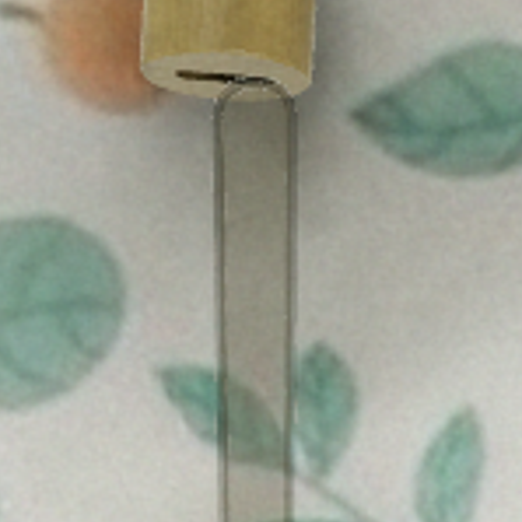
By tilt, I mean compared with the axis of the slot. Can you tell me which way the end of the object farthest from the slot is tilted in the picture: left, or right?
Right

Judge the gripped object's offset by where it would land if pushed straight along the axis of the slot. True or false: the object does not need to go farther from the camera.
False

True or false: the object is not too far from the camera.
True

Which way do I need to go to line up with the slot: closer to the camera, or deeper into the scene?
Deeper into the scene.

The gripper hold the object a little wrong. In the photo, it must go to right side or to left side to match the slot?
Left side

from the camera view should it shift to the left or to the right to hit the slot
to the left
